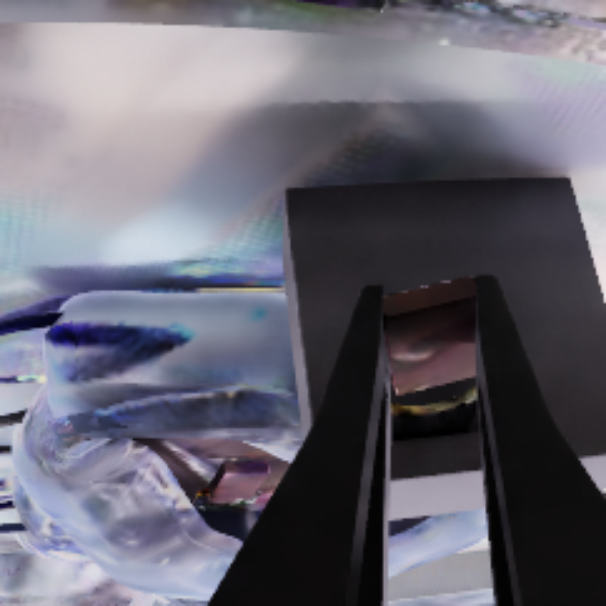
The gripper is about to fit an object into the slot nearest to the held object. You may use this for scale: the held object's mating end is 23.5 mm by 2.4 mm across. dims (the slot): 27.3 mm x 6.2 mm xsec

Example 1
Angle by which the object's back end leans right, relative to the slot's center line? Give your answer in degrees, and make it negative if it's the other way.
-10.3
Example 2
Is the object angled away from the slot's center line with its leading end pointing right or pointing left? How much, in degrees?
10.3 degrees right
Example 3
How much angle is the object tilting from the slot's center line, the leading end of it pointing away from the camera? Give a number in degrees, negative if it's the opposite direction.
4.2
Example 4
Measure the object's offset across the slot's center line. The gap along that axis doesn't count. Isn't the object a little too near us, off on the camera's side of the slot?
No
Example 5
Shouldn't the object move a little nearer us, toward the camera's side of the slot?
Yes
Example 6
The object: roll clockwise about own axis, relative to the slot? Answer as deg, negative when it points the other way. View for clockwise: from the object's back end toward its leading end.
-4.4
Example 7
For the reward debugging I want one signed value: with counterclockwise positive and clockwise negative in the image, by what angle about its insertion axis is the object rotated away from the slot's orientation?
4.4°
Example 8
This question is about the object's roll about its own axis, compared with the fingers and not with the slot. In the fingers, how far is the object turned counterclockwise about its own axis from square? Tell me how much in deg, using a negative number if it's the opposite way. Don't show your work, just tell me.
13.0
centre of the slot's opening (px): (417,423)
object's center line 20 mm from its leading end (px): (435,368)
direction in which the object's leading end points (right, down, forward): [-0.02, 0.39, 0.92]
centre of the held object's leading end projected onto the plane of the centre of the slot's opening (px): (438,412)
